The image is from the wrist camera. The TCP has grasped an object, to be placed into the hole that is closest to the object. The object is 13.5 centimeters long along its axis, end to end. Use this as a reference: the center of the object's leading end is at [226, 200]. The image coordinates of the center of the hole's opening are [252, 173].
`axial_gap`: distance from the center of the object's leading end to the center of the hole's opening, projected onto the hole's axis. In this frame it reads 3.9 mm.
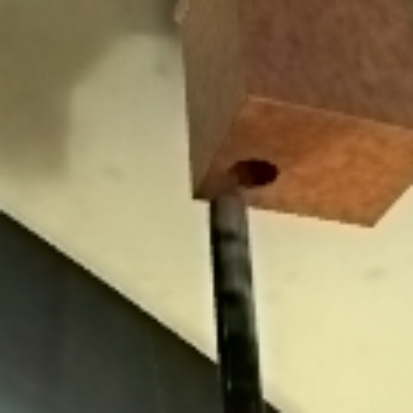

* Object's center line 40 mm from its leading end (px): [240, 367]
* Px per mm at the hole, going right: 4.7
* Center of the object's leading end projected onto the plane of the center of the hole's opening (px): [225, 186]
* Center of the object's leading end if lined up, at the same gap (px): [254, 188]
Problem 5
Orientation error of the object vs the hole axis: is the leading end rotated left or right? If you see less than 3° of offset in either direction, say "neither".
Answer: neither
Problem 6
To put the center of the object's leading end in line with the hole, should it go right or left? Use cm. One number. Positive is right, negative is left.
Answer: 0.61
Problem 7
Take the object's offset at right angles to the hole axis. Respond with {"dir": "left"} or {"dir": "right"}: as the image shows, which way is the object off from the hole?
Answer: {"dir": "left"}
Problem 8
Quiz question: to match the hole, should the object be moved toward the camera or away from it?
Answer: Toward it
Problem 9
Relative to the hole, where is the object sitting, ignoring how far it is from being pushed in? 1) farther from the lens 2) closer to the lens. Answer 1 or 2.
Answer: 1
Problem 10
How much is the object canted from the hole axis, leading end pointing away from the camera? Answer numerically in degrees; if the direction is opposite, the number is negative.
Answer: 0
